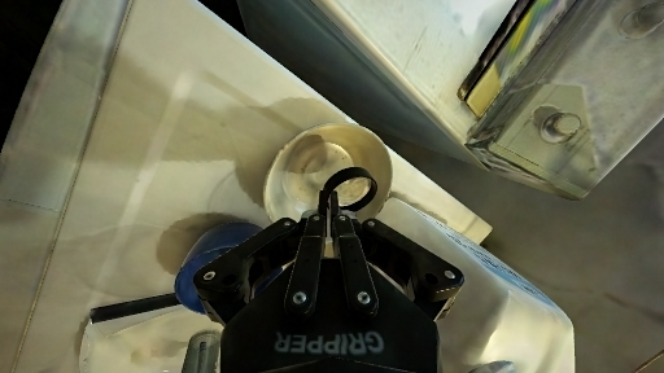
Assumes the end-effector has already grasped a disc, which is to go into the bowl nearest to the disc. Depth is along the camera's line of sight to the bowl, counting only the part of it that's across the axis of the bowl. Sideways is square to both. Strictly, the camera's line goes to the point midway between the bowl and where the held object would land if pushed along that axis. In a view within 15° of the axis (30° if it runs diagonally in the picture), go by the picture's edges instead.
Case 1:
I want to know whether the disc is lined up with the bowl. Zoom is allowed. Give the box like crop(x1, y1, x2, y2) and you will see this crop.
crop(160, 40, 420, 300)
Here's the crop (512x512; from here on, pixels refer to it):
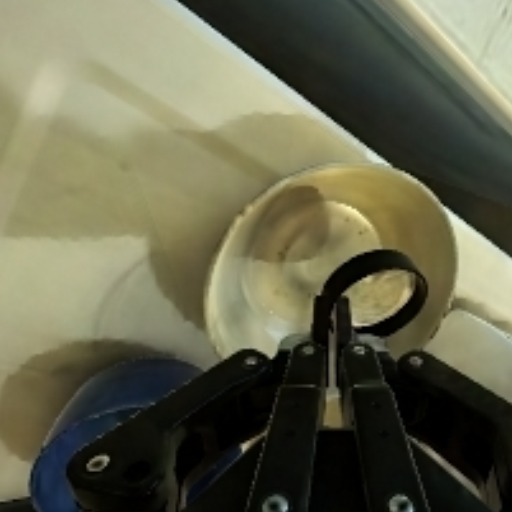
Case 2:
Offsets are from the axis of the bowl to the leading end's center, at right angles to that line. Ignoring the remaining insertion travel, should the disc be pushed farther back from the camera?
Yes.
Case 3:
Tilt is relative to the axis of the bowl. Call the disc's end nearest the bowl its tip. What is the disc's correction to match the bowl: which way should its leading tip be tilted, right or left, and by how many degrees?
Left, 10 degrees
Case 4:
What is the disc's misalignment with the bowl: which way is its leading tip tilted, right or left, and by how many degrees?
Right, 10 degrees
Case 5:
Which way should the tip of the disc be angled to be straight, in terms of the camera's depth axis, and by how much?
Away from the camera, 14°
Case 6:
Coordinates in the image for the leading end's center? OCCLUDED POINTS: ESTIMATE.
(369, 289)
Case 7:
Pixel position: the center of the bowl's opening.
(344, 299)
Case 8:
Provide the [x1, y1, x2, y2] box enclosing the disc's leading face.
[319, 248, 416, 323]
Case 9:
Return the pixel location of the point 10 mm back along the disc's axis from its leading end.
(376, 303)
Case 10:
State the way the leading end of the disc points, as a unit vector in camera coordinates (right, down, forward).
[-0.30, -0.68, 0.67]
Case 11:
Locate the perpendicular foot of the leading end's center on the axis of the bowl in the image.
(355, 314)
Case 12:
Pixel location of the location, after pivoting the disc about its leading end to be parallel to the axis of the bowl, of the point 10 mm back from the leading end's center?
(377, 298)
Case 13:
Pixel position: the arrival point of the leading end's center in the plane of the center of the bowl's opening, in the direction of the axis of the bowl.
(356, 275)
